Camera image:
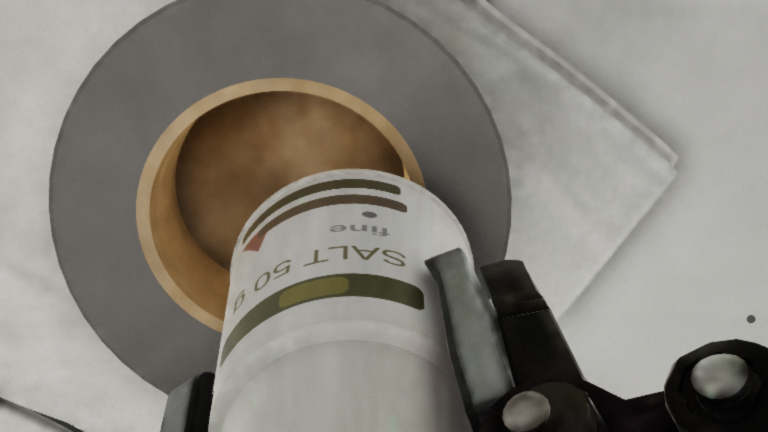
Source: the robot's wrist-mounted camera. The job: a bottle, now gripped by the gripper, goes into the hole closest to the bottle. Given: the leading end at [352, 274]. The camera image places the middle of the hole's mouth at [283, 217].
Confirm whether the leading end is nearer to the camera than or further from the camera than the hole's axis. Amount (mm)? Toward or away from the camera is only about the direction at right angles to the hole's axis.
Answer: Further, 9 mm

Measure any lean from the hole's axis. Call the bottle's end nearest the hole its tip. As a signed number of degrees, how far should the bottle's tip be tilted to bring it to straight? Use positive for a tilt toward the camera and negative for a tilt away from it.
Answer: -9°
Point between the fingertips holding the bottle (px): [348, 355]
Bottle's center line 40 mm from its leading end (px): [355, 397]
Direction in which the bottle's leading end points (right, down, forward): [-0.04, -0.40, 0.92]
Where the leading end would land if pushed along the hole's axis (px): [352, 267]
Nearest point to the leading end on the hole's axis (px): [282, 223]
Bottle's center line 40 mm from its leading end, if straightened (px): [357, 360]
